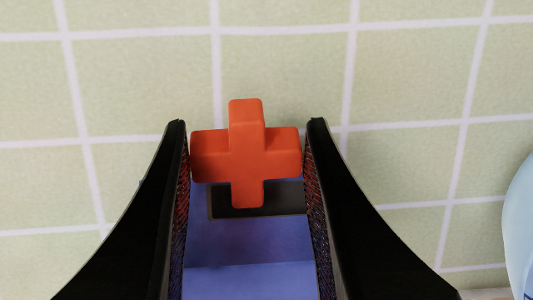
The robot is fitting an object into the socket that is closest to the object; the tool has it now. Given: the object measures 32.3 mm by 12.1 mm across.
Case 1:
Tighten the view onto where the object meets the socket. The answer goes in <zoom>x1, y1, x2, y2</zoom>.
<zoom>150, 20, 430, 300</zoom>
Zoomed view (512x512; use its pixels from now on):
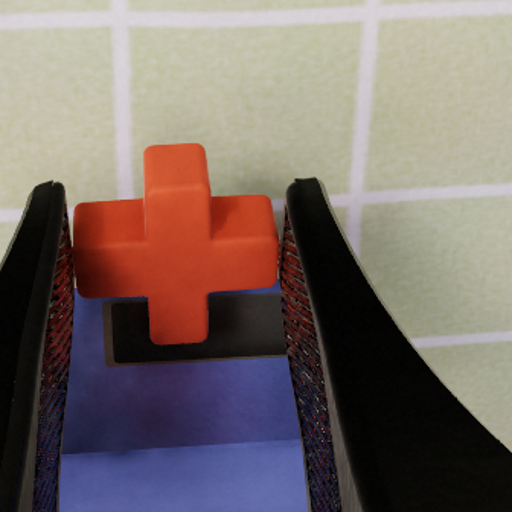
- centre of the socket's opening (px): [208, 327]
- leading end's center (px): [177, 321]
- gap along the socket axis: 1.4 mm
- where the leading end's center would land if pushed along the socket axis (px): [177, 326]
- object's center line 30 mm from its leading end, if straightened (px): [182, 198]

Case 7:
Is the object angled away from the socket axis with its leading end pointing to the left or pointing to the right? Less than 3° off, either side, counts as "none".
none

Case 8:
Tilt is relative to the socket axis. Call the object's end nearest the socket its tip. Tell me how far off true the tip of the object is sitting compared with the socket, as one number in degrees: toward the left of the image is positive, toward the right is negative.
-2.2°

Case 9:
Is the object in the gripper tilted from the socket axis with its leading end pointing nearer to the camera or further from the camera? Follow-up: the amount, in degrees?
nearer, 7.5°

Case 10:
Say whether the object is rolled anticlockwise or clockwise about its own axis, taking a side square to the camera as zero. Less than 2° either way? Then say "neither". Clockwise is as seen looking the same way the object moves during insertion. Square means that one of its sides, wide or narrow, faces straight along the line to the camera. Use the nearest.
anticlockwise

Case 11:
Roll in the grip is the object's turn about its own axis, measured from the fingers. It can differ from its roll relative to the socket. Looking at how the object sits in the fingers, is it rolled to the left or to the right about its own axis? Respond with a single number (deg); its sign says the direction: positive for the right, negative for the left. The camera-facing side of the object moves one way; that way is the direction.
1.7

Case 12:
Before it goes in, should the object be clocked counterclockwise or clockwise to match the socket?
counterclockwise

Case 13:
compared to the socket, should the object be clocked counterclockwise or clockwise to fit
counterclockwise
